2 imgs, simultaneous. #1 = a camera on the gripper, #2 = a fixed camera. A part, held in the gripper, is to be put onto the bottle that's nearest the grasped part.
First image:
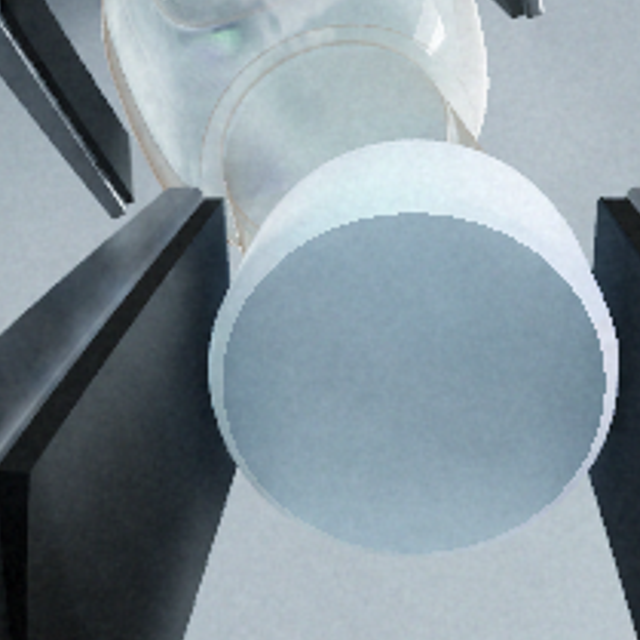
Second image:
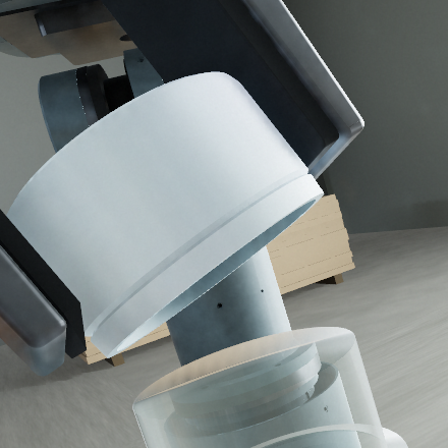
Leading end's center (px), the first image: (415, 309)
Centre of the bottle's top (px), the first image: (379, 237)
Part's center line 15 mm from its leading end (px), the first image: (414, 371)
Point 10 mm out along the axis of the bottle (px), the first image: (401, 286)
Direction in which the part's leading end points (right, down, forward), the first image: [0.00, -0.38, 0.93]
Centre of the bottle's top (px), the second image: (247, 366)
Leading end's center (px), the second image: (220, 273)
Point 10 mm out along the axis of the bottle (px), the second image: (226, 301)
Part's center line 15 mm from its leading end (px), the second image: (150, 188)
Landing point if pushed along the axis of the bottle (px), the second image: (249, 365)
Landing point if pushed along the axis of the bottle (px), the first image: (381, 238)
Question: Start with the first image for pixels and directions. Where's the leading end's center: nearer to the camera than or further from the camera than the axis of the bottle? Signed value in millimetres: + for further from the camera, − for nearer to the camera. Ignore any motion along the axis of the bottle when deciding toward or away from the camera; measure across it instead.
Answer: 0
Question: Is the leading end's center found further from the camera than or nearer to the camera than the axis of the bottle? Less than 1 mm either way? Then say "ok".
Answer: ok
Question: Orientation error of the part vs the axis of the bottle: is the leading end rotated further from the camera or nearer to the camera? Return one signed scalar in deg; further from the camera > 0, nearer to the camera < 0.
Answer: 20.8
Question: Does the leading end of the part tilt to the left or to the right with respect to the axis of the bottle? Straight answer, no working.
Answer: Right
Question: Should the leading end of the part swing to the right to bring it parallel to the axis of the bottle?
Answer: No
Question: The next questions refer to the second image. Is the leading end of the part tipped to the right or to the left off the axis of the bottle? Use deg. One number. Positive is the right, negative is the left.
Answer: 21.1
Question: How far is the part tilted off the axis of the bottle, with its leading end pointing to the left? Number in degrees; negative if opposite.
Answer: -21.1
